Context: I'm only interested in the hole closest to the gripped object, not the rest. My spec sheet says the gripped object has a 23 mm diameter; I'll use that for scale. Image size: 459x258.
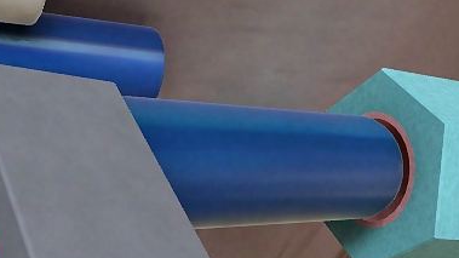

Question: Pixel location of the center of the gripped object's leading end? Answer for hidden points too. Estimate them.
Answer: (358, 166)
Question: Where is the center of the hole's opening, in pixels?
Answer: (371, 169)
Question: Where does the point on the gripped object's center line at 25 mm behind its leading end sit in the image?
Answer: (287, 165)
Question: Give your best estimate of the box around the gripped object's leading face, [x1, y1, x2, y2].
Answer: [317, 116, 404, 218]
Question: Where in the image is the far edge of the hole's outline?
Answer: (337, 165)
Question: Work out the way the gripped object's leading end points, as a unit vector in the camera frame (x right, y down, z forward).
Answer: [0.78, 0.08, 0.63]
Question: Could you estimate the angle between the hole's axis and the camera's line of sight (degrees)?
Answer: 48°
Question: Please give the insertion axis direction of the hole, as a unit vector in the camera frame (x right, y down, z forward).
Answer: [0.90, 0.13, 0.41]
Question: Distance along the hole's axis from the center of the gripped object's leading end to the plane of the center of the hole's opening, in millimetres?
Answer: 5.1 mm
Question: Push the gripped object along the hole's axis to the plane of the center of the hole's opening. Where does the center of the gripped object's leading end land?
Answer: (376, 168)
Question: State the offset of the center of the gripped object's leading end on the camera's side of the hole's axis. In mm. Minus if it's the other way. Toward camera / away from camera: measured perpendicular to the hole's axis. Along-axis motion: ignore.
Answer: 1.7
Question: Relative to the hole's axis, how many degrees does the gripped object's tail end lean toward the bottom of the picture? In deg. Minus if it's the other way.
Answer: 3
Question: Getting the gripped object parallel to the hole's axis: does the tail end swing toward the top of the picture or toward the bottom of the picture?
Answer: Up
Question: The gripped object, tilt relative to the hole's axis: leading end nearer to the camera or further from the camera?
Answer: Further
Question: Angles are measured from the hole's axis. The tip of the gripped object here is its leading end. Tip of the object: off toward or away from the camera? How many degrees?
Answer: Away, 14°
